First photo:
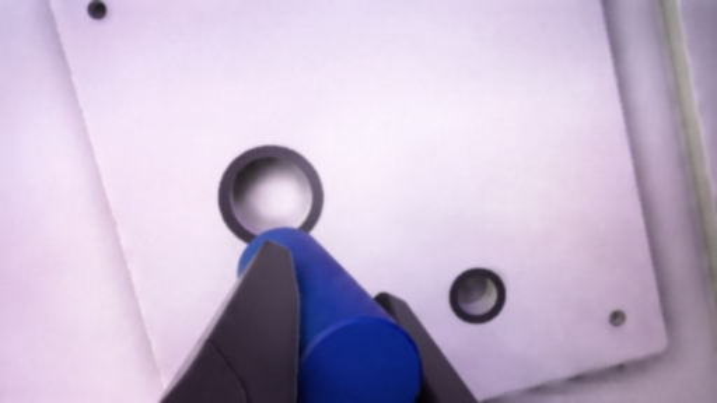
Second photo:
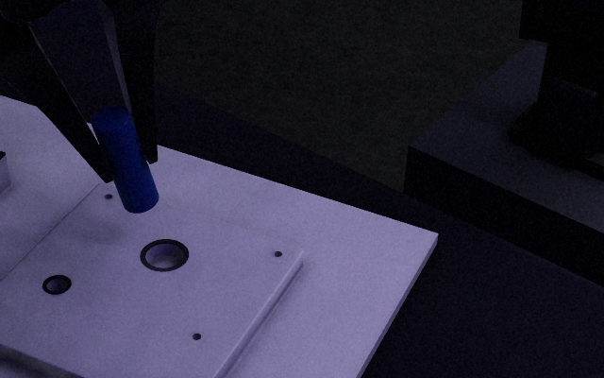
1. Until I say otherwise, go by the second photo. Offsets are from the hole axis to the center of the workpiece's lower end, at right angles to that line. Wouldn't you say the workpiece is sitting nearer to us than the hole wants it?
No

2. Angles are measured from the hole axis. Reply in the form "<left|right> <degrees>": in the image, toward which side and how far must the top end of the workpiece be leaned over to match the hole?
right 11

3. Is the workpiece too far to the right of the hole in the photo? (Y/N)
N

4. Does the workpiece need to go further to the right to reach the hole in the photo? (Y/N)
Y

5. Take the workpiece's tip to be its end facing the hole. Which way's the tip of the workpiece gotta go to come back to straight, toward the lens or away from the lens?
Toward
